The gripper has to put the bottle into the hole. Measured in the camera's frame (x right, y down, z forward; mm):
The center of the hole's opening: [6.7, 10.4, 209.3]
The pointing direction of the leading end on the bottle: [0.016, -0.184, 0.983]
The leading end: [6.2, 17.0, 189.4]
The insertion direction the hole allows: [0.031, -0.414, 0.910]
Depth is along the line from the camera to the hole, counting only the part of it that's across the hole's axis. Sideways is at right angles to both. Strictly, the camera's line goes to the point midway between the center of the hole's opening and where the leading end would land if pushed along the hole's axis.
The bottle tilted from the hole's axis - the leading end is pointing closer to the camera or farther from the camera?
Farther

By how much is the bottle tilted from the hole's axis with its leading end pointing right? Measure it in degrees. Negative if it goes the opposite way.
-1

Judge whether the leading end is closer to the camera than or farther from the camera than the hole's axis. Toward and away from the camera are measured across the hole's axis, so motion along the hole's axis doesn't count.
Closer
